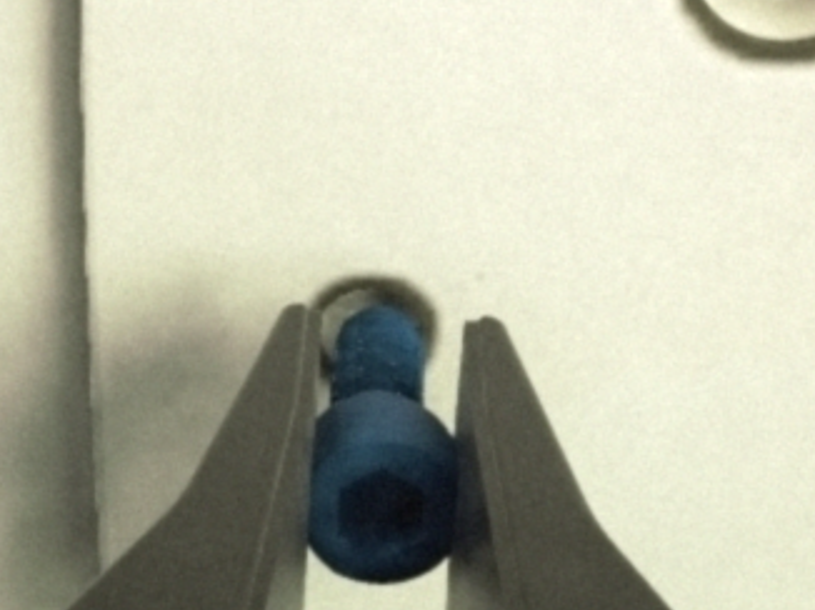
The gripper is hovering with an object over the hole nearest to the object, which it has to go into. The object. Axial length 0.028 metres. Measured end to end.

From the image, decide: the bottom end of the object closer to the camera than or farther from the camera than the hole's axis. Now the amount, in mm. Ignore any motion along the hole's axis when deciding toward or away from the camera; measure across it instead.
farther, 0.4 mm

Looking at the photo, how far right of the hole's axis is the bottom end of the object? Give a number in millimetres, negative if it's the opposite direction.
0.7

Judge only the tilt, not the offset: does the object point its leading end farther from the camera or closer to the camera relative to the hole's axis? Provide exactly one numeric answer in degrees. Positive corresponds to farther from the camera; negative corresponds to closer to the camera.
11

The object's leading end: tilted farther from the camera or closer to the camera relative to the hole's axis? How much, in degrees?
farther, 11°

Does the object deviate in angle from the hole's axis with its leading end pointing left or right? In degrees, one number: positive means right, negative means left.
4

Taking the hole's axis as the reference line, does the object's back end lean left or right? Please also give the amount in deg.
left, 4°
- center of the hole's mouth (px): (369,334)
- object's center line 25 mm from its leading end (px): (380,496)
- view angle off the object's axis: 27°
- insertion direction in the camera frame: [-0.11, -0.60, 0.79]
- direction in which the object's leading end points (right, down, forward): [-0.02, -0.46, 0.89]
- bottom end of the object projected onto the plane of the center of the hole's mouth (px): (377,337)
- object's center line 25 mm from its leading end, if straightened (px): (409,542)
